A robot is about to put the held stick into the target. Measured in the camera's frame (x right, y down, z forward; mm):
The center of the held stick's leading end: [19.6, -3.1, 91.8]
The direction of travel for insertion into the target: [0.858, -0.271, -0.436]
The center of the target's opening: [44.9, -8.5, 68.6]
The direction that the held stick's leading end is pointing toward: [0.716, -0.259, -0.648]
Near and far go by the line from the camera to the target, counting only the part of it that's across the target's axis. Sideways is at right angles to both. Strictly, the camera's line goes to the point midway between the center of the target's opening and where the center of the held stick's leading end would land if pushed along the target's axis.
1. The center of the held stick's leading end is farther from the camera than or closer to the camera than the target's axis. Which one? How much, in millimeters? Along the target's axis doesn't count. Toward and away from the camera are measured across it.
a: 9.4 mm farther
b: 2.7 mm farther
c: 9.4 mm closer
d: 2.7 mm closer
a

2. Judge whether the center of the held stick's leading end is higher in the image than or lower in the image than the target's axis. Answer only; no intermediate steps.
Higher

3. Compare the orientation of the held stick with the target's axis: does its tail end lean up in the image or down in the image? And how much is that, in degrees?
Down, 1°

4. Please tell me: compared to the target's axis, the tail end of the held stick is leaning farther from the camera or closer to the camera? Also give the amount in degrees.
Farther, 15°
